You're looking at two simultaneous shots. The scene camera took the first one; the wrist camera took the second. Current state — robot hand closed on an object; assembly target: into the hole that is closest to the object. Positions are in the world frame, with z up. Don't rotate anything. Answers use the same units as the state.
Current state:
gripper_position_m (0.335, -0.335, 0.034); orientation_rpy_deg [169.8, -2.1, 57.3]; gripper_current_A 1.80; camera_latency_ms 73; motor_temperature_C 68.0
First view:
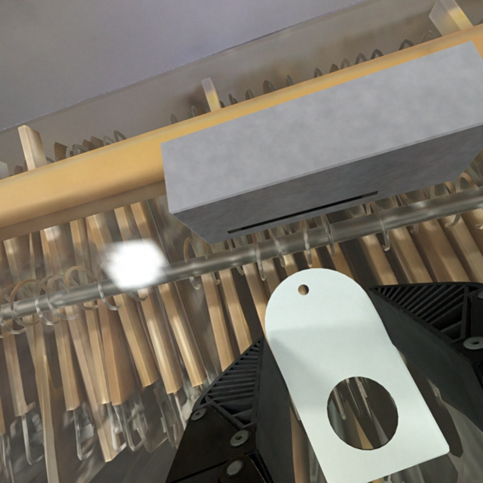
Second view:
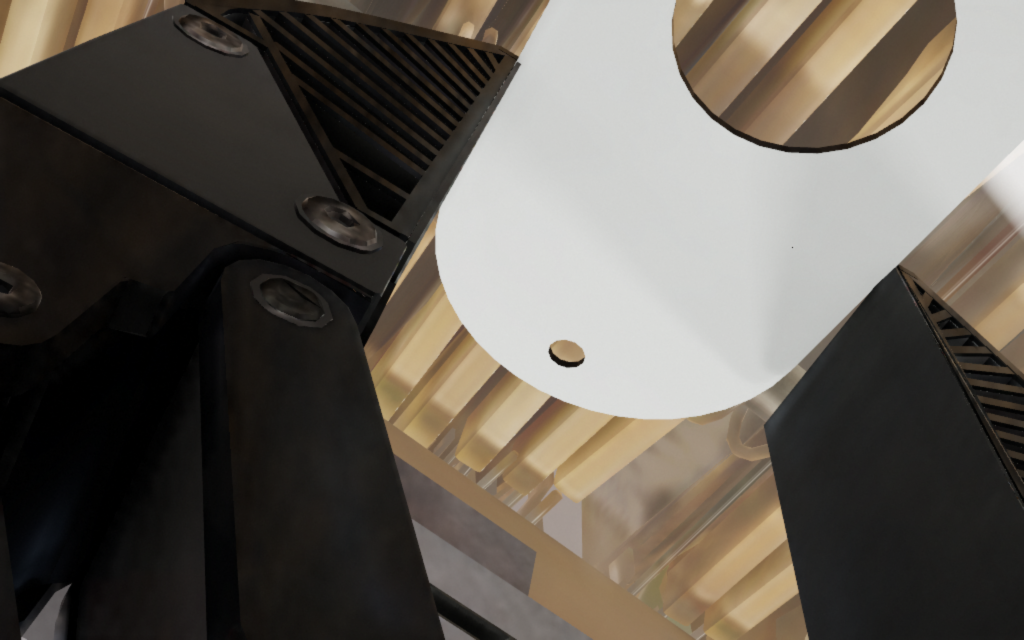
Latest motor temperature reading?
68.0 C
